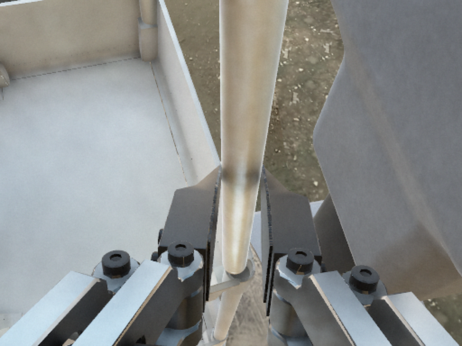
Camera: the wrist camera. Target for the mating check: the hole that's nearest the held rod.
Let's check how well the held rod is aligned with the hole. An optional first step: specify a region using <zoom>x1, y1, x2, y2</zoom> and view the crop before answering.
<zoom>180, 210, 280, 310</zoom>
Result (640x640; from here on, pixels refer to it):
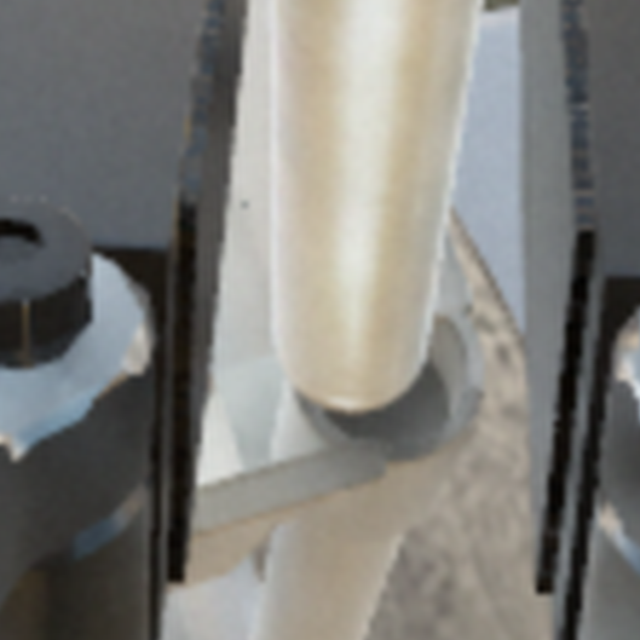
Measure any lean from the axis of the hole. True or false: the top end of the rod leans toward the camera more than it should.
True
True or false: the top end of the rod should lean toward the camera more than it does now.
False
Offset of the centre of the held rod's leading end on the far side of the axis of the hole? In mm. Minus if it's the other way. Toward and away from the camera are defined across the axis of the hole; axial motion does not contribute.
0.6
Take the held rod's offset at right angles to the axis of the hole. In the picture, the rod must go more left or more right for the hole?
More right
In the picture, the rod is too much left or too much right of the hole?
Too much left
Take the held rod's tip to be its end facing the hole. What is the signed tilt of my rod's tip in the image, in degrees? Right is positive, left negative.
3°
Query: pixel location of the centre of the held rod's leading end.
(350, 337)
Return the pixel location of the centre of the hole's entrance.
(387, 366)
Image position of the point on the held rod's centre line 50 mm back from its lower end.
(364, 150)
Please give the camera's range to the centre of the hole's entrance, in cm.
26.5 cm
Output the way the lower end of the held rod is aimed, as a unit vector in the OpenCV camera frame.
[-0.01, 0.47, 0.88]
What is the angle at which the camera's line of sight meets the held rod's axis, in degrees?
16°
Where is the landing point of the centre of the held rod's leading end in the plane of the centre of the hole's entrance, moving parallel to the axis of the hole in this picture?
(348, 347)
